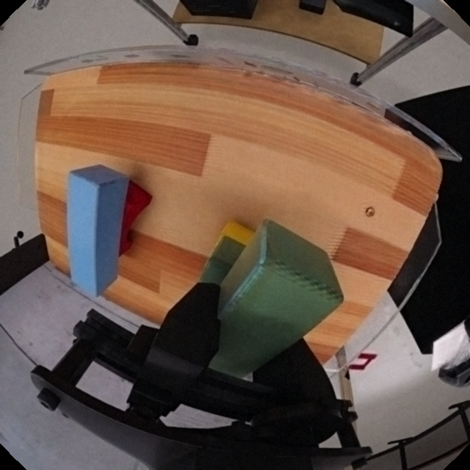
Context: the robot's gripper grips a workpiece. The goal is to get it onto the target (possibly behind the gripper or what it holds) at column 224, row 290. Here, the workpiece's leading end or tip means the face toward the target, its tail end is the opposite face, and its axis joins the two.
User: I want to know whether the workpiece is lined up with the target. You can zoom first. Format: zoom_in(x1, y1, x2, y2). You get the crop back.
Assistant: zoom_in(140, 210, 390, 460)
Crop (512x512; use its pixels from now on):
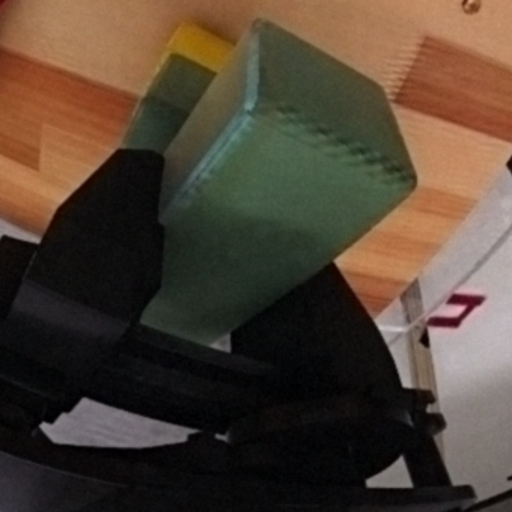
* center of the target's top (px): [173, 164]
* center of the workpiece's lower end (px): [212, 191]
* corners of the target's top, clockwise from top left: [136, 94], [252, 144], [206, 222], [105, 179]
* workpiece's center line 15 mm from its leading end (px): [205, 241]
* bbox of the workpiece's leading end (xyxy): [94, 9, 385, 291]
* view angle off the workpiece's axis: 46 degrees
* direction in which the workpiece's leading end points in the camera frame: [0.13, -0.45, 0.88]
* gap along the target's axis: 7.9 mm
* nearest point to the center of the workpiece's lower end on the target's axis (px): [166, 184]
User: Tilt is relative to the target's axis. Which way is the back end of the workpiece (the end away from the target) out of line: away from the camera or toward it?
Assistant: Away from the camera
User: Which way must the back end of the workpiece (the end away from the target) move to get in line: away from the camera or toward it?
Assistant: Toward it
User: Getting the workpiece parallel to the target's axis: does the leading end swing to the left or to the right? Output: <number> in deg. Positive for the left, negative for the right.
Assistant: -4
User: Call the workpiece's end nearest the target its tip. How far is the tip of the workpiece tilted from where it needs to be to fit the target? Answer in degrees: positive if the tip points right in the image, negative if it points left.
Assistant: -4°
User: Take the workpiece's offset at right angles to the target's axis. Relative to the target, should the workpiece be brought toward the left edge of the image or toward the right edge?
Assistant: It should be brought toward the left edge.
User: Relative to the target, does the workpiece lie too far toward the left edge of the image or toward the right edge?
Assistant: It lies too far toward the right edge.
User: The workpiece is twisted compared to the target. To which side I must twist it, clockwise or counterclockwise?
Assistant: Counterclockwise
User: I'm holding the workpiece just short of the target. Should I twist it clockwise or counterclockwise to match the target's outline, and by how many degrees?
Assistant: Counterclockwise, 8 degrees.
